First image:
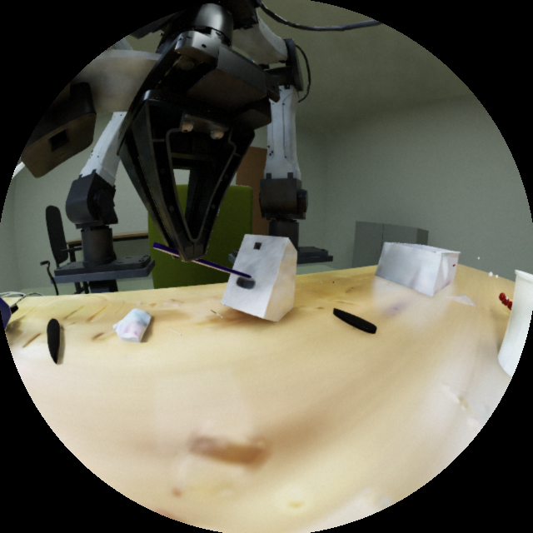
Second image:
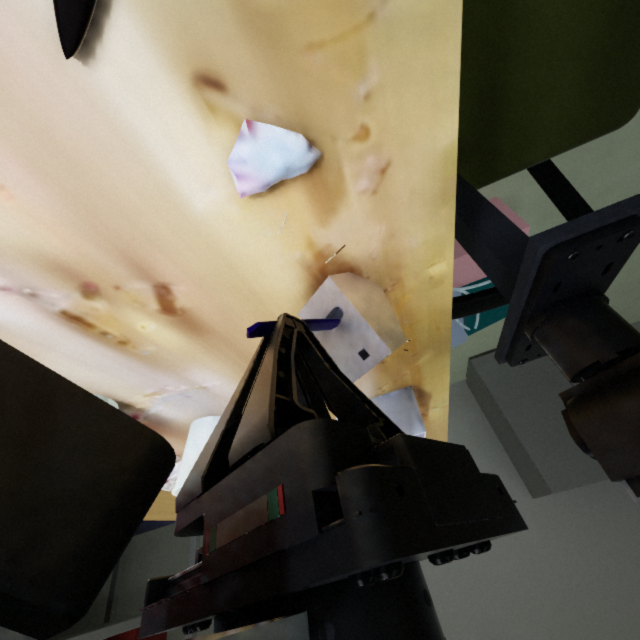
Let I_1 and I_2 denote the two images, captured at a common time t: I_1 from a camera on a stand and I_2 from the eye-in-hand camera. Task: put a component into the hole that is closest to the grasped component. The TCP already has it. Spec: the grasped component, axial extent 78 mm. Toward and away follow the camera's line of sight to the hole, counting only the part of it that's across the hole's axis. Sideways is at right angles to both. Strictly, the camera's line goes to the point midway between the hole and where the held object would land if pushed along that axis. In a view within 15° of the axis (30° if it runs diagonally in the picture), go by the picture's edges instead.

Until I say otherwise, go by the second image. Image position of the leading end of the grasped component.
(337, 323)
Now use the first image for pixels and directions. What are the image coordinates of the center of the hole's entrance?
(245, 282)
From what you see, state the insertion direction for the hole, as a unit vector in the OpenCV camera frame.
[0.41, 0.35, 0.84]
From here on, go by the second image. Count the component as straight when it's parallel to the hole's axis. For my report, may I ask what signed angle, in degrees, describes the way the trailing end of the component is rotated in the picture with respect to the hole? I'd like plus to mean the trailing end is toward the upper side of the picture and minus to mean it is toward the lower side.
+10°
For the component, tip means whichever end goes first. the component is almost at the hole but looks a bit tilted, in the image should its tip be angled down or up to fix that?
its tip should be angled up.
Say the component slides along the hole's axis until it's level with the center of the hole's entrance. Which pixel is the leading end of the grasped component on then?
(337, 323)
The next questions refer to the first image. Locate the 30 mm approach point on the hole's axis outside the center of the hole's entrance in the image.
(222, 269)
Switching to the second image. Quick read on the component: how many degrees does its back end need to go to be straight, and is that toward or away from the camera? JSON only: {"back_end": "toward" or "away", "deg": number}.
{"back_end": "away", "deg": 6}
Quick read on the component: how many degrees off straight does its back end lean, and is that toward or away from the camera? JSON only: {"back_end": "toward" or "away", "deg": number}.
{"back_end": "toward", "deg": 6}
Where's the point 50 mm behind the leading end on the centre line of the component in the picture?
(289, 327)
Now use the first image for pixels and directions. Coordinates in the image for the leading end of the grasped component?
(248, 276)
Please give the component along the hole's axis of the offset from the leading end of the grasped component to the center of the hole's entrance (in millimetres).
0 mm
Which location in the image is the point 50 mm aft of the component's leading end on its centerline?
(194, 259)
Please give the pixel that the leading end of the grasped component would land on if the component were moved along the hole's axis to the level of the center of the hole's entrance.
(248, 276)
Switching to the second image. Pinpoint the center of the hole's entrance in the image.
(333, 317)
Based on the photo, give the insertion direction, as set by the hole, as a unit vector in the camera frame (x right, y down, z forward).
[0.58, -0.22, 0.79]
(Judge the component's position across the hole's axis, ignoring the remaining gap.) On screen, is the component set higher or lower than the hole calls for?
lower
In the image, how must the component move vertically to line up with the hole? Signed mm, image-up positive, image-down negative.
+5 mm
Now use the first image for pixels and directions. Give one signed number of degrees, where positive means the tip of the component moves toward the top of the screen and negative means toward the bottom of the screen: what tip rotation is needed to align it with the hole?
-9
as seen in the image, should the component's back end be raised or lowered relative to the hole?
it should be raised.
